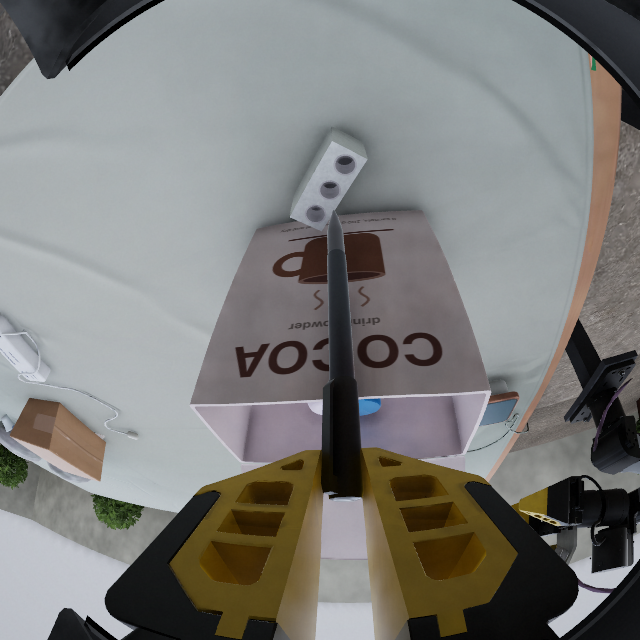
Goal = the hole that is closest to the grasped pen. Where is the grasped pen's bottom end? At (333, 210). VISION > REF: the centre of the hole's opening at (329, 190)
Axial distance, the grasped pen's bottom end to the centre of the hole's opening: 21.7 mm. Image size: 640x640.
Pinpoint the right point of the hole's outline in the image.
(339, 190)
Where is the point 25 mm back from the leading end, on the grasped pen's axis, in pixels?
(335, 235)
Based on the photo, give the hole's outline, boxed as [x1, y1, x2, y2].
[320, 181, 339, 198]
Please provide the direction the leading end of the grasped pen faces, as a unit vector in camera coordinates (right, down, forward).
[0.01, -0.77, 0.64]
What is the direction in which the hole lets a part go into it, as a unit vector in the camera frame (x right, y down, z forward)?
[0.03, -0.73, 0.68]
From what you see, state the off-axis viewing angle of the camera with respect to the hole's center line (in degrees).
24°
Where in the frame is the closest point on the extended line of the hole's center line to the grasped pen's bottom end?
(329, 205)
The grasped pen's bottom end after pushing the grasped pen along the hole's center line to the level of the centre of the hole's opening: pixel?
(333, 194)
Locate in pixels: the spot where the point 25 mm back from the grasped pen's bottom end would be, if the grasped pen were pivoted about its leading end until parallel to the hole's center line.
(333, 232)
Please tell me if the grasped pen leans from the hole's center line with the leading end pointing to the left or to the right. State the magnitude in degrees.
left, 1°
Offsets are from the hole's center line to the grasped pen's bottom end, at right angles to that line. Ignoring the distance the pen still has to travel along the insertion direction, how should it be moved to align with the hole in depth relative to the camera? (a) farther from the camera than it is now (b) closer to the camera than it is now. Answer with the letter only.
b
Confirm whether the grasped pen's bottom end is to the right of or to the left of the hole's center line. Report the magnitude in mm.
right, 3 mm
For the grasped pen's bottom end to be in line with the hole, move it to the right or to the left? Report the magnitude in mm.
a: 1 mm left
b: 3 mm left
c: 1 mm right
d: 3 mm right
b
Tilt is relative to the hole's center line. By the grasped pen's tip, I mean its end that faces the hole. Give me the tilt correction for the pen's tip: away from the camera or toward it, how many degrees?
Away from the camera, 4°
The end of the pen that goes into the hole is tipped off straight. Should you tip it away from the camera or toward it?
away
